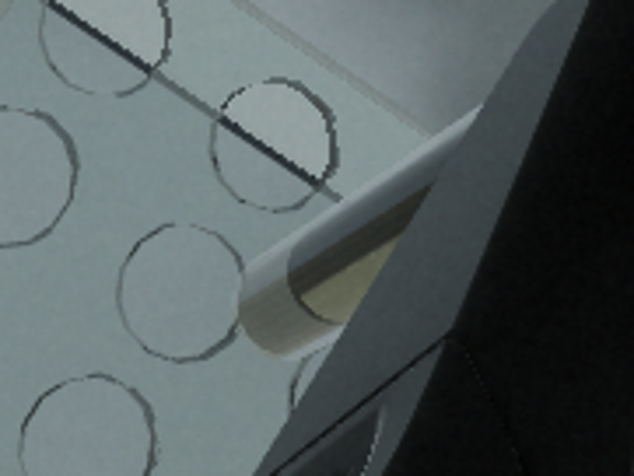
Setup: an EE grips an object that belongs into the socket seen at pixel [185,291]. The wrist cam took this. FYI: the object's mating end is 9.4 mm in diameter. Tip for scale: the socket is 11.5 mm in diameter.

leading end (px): [281, 307]
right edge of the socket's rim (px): [249, 291]
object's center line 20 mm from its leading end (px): [372, 250]
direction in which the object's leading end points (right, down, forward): [-0.42, 0.41, 0.81]
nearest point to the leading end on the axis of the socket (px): [200, 290]
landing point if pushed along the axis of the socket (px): [264, 307]
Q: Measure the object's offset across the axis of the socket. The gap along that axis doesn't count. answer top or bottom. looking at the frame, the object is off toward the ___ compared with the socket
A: bottom
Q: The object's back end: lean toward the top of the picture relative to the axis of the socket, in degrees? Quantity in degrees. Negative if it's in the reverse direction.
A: 12.6
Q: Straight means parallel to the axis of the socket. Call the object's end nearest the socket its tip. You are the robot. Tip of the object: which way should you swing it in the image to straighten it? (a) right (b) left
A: a
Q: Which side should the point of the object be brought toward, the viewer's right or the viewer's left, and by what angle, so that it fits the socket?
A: The viewer's right, 5.5°
